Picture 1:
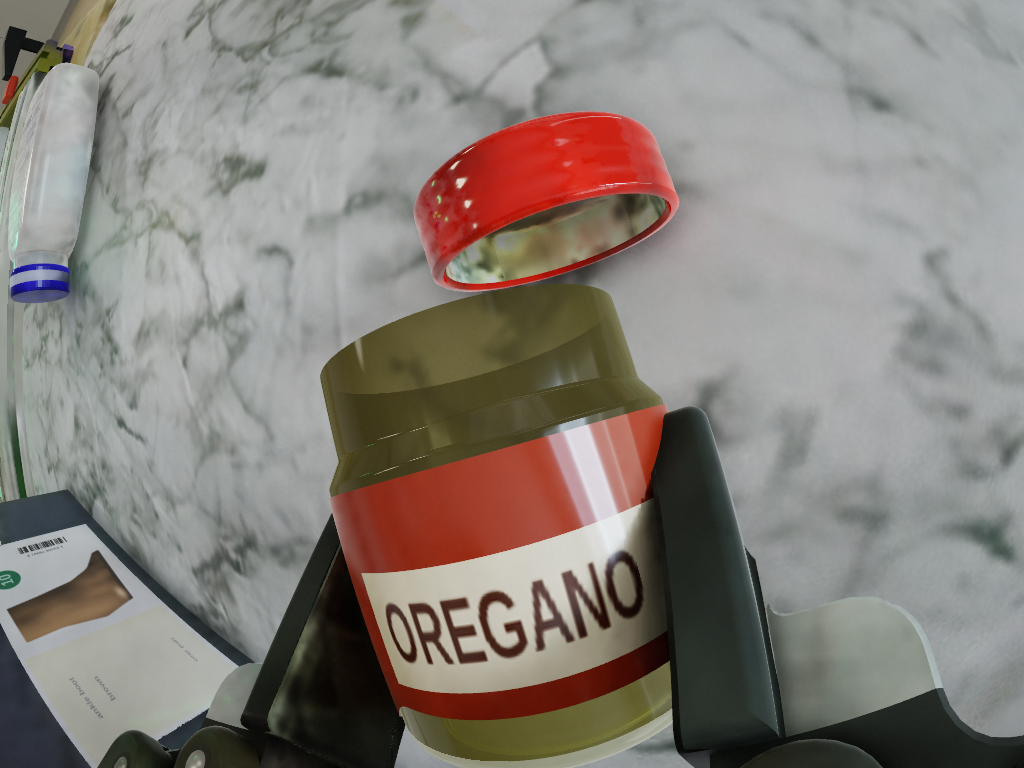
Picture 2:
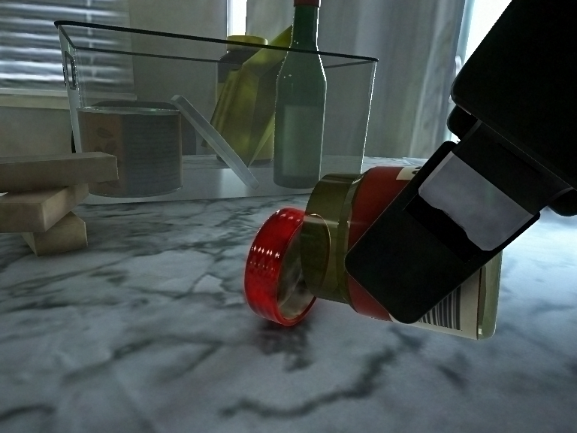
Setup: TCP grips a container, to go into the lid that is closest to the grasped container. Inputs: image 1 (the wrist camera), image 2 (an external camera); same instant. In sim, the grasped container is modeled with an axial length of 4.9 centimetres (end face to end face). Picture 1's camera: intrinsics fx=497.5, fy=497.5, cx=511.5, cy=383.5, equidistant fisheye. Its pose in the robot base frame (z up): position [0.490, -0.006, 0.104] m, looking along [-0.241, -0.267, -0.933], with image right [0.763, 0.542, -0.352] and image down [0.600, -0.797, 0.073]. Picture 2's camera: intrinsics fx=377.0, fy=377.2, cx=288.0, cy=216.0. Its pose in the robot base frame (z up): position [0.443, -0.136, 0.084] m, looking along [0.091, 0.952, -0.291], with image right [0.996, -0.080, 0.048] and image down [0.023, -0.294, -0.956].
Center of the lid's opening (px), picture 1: (558, 246)
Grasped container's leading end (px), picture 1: (468, 348)
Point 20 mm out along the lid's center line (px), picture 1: (595, 359)
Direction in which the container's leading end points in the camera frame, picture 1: [-0.27, -0.95, 0.16]
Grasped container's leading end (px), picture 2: (329, 235)
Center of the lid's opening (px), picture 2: (305, 270)
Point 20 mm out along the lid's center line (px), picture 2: (354, 284)
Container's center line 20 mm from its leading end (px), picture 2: (391, 242)
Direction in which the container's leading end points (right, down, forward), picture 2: [-0.86, -0.07, 0.50]
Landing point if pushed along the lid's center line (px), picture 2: (292, 226)
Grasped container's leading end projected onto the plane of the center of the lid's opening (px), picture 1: (440, 251)
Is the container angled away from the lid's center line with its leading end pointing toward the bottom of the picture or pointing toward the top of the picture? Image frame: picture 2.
Down
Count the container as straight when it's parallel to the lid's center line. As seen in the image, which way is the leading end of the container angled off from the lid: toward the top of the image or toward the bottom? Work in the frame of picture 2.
bottom
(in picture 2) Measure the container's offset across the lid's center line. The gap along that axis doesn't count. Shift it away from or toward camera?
Away
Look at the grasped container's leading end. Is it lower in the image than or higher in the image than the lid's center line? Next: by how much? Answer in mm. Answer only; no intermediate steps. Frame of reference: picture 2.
Higher, 14 mm
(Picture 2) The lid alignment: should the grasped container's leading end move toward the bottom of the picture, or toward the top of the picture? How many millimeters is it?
Down, 14 mm
